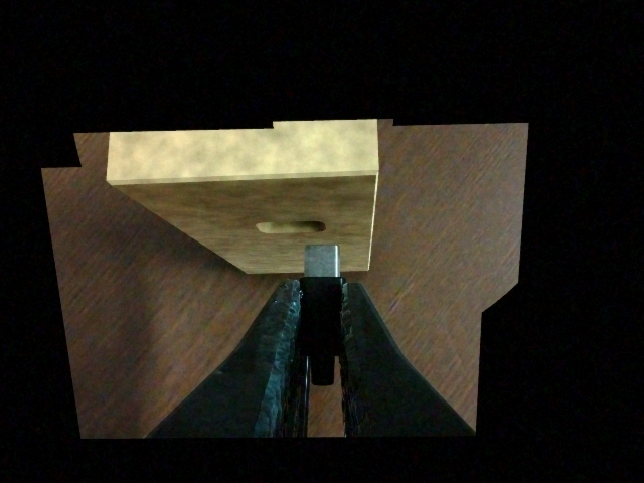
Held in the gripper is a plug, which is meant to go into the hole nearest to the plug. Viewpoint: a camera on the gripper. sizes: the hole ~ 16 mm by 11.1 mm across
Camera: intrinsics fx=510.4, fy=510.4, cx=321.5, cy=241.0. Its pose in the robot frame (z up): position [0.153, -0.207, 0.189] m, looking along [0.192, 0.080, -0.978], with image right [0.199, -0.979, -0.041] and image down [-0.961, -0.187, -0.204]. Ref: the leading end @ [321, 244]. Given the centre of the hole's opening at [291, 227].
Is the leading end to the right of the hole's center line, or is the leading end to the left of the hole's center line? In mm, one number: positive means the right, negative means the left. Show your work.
Leading end at [321, 244], hole at [291, 227]
Gap along the axis ≈ 4.3 mm
Pushed straight in, it lands at [321, 226]
Its miss has a component of 30.1 px to the right
Scale that way ≈ 4.28 px/mm
Offset = 30.1 / 4.28 = 7.0 mm
Answer: 7.0
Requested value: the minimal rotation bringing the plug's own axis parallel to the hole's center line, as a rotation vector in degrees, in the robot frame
[-1, 4, 1]
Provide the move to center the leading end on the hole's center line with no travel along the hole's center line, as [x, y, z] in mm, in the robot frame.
[-1.5, 6.9, -0.1]
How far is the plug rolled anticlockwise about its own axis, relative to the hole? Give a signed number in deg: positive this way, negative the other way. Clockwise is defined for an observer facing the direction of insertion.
-7
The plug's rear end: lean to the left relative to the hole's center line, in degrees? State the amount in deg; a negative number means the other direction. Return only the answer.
0
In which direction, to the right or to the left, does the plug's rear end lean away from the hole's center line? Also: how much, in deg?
0°
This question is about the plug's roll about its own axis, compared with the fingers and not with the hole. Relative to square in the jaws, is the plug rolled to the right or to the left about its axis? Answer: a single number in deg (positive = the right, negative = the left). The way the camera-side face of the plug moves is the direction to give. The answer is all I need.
4
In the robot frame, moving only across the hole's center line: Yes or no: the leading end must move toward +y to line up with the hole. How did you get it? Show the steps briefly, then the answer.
Move to the right ≈ -7.0 mm, along [0.21, -0.97, -0.07]
Move away from the viewer ≈ 0.6 mm, along [-0.01, 0.07, -1.00]
y: -7.0 × -0.97 + 0.6 × 0.07 = 6.8 mm
Answer: yes
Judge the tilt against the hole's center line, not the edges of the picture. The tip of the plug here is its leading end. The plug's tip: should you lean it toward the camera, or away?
away
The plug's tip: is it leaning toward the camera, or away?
toward
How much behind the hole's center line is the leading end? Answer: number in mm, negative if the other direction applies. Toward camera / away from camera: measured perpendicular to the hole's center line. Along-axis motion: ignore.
-0.6
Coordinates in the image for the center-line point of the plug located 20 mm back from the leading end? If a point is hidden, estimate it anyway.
[322, 332]
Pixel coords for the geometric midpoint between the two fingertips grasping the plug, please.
[321, 305]
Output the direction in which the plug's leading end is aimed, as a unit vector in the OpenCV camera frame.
[-0.01, -0.99, 0.13]
